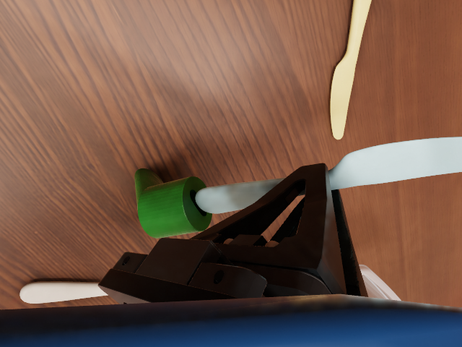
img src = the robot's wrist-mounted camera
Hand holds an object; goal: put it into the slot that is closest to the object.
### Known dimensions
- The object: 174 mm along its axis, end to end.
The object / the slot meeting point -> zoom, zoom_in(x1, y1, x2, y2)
zoom_in(180, 130, 300, 250)
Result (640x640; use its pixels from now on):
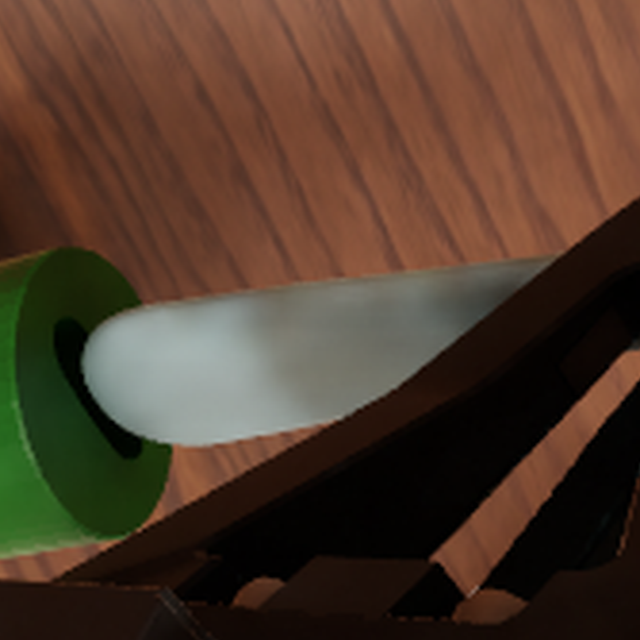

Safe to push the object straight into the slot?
Not yet. Tilt the object's back end 10 degrees away from the viewer, pivoting on its leading end. Then slide it straight in.
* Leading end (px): x=100, y=389
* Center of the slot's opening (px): x=99, y=389
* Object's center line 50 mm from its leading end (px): x=429, y=334

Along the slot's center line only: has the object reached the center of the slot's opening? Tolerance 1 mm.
Yes
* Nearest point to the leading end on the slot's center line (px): x=101, y=389
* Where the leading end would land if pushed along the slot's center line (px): x=98, y=389
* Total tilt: 11 degrees
